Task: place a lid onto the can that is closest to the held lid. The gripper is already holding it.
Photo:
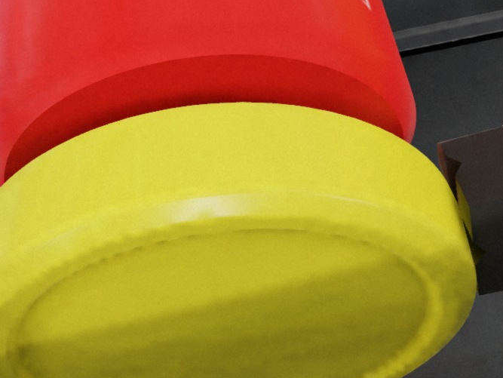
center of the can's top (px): [214, 185]
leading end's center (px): [226, 270]
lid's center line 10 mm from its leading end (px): [231, 329]
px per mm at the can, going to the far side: 3.2
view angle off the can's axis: 59.7°
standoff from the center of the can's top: 0.013 m
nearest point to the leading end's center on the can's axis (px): [223, 258]
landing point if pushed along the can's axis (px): [217, 199]
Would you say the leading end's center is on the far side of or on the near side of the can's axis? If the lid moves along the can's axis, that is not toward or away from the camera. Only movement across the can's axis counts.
far side
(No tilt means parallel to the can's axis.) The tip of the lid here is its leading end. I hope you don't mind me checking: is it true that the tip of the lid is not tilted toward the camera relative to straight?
Yes
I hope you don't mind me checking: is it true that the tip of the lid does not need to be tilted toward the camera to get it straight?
No
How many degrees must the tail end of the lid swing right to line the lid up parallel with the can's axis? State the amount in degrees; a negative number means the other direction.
2.0
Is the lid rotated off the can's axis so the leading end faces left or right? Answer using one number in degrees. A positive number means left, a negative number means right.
-2.0
